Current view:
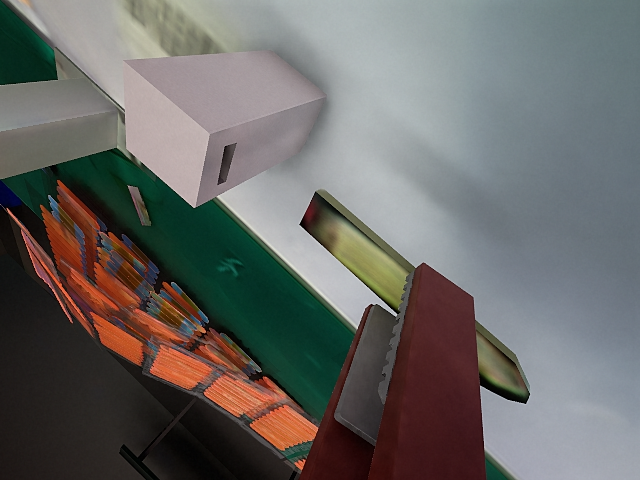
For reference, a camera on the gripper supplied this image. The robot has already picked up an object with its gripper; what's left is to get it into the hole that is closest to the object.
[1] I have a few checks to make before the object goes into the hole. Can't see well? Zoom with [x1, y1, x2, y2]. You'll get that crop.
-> [120, 40, 430, 350]
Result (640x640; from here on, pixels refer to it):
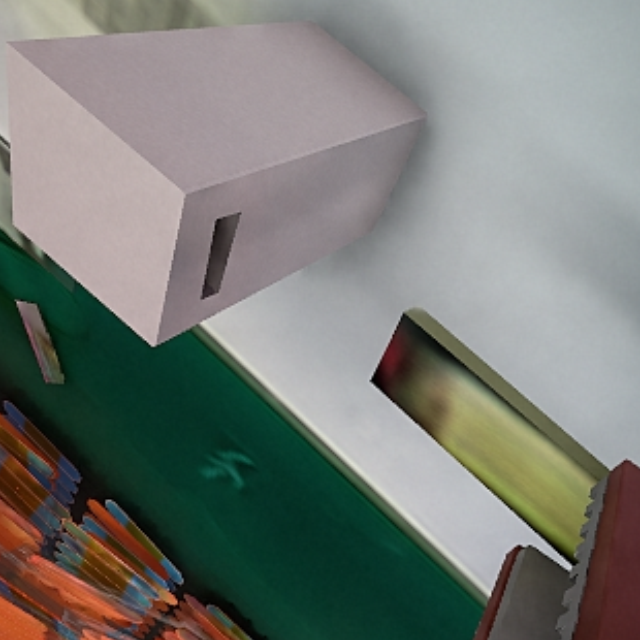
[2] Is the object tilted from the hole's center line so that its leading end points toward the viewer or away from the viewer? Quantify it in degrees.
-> Away, 2 degrees
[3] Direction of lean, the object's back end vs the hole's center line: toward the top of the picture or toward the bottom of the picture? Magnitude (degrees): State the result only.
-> Down, 1 degree
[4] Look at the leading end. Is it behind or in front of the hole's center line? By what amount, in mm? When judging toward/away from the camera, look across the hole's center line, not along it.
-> In front, 2.9 mm
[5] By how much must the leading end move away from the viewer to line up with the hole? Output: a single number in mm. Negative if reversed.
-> 2.9
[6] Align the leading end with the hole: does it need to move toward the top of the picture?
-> No
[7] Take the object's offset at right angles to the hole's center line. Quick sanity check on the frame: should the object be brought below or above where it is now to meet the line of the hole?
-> Below
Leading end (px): (389, 343)
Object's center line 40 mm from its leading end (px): (567, 500)
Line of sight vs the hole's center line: 64 degrees
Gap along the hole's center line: 34.6 mm
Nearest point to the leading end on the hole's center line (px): (361, 381)
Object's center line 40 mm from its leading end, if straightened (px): (569, 496)
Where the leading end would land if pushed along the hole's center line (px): (240, 218)
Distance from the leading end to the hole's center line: 8.7 mm
